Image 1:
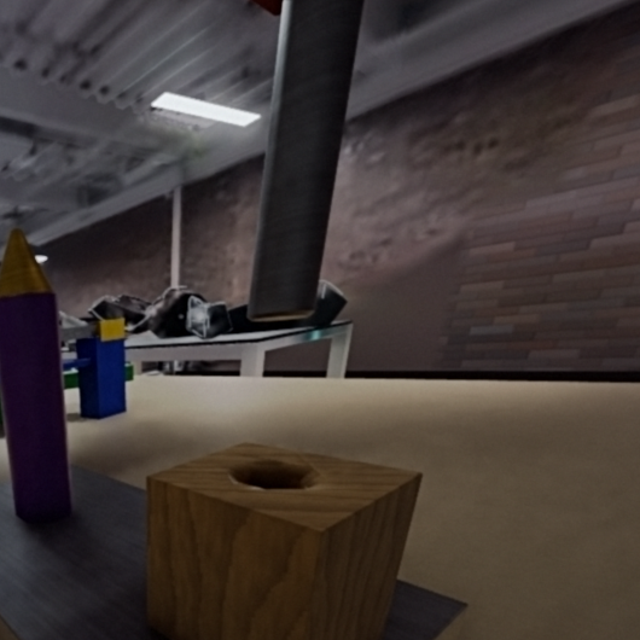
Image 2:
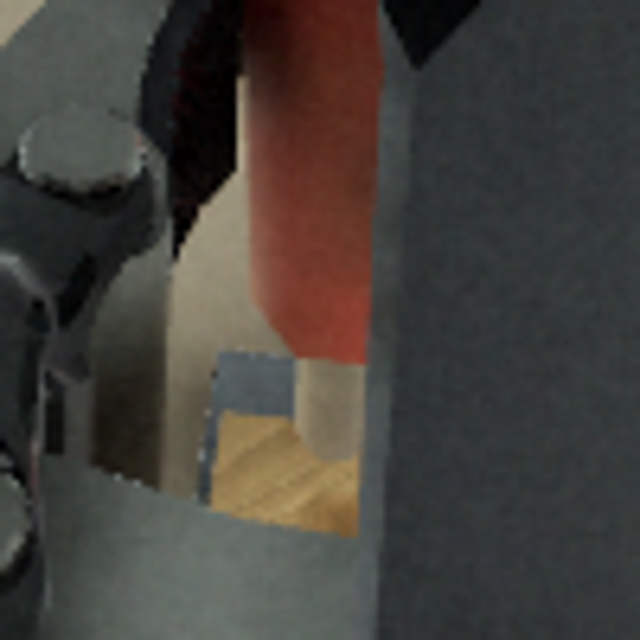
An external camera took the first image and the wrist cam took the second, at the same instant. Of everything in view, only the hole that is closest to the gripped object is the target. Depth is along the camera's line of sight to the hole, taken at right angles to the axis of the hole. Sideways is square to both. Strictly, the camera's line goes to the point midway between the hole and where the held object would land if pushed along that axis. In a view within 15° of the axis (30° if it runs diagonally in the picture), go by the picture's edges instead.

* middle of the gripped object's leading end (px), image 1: (278, 318)
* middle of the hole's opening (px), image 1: (272, 474)
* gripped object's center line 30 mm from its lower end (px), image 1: (313, 62)
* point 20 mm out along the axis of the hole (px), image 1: (286, 353)
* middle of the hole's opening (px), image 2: (327, 547)
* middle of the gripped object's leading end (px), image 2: (334, 425)
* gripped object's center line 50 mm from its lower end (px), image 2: (343, 231)
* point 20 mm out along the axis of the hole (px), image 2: (329, 471)
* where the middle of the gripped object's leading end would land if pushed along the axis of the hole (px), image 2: (331, 524)
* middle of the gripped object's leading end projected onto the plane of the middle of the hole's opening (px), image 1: (262, 478)
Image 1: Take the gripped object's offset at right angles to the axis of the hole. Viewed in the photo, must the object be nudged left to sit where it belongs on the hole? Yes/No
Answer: No
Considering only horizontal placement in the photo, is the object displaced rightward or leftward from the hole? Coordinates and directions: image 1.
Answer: It's displaced leftward.
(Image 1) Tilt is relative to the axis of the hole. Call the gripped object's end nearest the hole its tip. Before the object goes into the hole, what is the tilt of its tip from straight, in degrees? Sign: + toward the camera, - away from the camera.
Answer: +5°
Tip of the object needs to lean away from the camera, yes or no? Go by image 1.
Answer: Yes
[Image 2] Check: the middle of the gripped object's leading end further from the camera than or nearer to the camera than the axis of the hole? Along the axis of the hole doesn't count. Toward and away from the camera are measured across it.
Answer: further
